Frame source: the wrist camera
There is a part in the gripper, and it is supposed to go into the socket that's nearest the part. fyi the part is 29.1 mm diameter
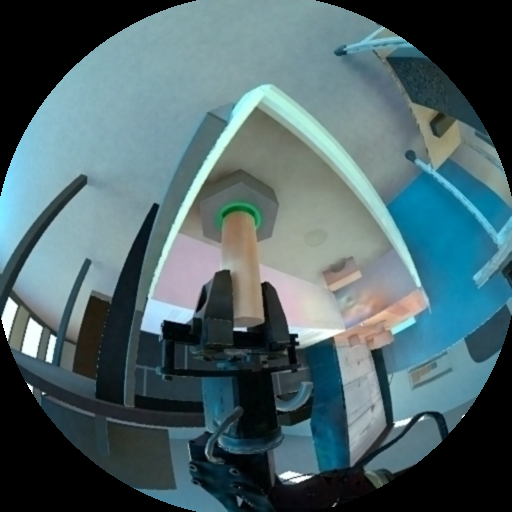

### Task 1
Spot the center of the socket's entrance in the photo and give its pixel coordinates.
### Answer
(238, 221)
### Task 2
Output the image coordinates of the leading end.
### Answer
(238, 223)
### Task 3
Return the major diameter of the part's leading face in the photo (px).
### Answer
32 px
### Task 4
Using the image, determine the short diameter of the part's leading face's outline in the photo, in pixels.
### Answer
23 px
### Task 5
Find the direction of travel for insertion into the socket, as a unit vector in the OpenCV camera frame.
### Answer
[-0.10, -0.76, 0.65]
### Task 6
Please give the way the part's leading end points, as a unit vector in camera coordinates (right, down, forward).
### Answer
[-0.07, -0.82, 0.57]
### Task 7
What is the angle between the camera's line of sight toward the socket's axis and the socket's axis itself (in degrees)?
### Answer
38 degrees
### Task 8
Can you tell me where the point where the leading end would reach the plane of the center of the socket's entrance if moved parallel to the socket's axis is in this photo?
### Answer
(238, 220)
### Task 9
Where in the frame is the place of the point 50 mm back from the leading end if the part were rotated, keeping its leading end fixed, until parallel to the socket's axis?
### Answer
(241, 267)
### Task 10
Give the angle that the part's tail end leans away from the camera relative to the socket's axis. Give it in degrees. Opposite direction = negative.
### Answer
6
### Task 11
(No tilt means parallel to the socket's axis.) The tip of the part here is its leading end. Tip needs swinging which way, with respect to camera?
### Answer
Away from the camera.
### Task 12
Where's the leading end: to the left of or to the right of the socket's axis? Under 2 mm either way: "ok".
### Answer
ok
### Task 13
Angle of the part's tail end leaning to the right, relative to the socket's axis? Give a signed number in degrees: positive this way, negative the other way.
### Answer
-1
